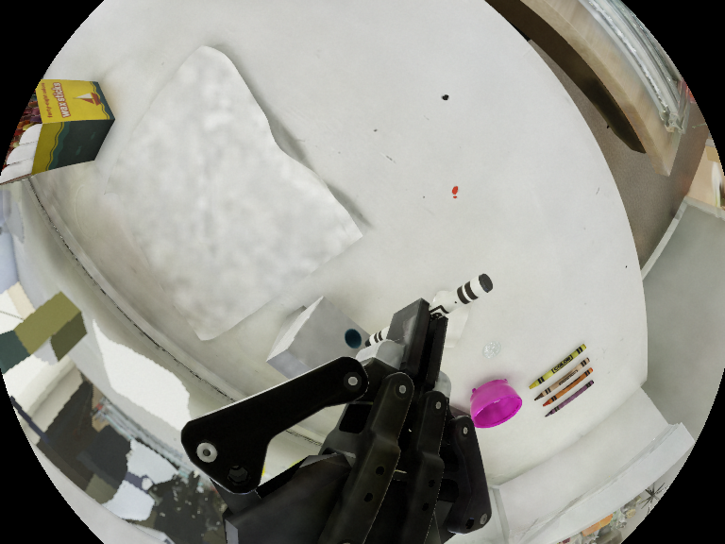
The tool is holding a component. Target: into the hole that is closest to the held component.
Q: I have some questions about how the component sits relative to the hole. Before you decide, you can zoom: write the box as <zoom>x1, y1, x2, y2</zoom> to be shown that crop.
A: <zoom>320, 290, 420, 390</zoom>
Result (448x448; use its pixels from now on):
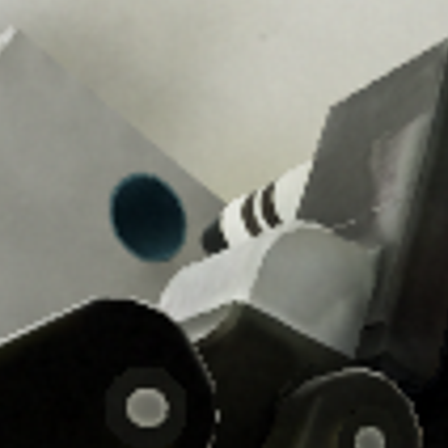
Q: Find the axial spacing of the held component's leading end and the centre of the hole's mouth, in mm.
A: 11 mm
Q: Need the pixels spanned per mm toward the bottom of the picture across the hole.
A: 6.8
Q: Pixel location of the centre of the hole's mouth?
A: (148, 217)
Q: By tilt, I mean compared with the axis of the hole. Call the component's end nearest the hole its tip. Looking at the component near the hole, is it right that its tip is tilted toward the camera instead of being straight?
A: No
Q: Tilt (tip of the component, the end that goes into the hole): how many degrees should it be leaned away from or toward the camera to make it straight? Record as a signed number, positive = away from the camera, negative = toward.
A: -4.8°
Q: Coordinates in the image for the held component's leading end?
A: (212, 243)
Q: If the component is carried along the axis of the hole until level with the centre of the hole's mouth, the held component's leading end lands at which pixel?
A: (168, 261)
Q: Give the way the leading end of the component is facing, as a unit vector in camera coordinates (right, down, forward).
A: [-0.51, 0.46, 0.72]
